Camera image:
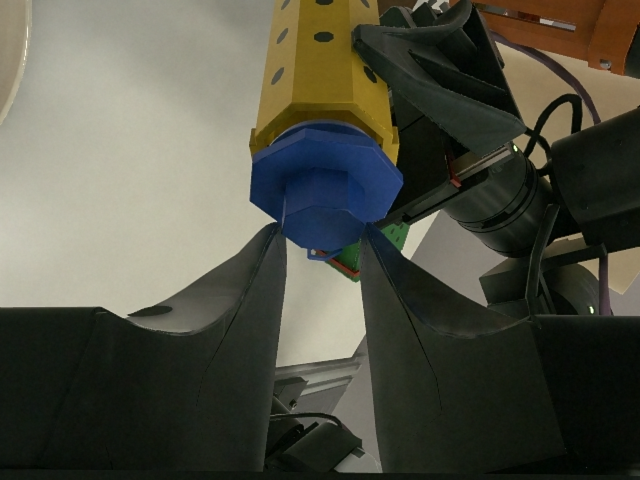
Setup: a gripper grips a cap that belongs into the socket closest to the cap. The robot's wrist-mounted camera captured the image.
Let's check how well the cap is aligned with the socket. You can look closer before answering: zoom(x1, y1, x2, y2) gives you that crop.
zoom(180, 30, 450, 300)
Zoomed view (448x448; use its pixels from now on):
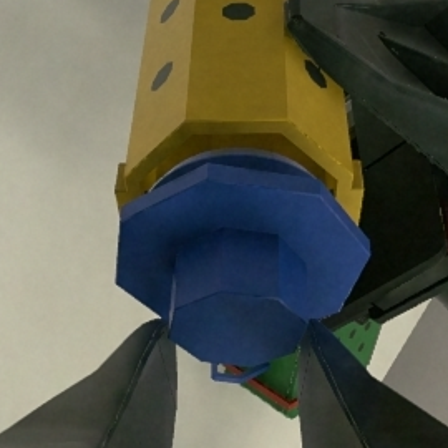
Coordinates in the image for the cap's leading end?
(239, 211)
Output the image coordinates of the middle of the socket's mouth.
(238, 212)
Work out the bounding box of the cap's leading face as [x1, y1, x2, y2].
[149, 143, 329, 265]
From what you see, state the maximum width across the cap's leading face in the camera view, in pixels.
180 px
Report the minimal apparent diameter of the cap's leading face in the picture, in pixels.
122 px
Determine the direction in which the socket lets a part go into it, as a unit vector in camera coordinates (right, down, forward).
[0.02, -0.81, 0.58]
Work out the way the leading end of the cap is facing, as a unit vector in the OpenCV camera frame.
[0.02, -0.86, 0.52]
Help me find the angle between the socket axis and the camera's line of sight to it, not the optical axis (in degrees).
44°
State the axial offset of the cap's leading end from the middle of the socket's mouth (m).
0.0050 m
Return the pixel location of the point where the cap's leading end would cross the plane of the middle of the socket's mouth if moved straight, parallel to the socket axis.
(239, 193)
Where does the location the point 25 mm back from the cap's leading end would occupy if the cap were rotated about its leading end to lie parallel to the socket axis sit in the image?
(238, 308)
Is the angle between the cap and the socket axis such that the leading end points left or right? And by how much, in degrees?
0°
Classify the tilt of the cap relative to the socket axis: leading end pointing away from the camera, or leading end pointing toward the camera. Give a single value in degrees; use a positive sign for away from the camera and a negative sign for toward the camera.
-5
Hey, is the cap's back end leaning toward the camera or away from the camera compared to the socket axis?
Away
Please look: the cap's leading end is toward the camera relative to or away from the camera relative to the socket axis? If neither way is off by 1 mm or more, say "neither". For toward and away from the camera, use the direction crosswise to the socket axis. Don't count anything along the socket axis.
Toward
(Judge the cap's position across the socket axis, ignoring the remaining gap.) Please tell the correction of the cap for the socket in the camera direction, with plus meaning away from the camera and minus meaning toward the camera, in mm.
+5.0 mm
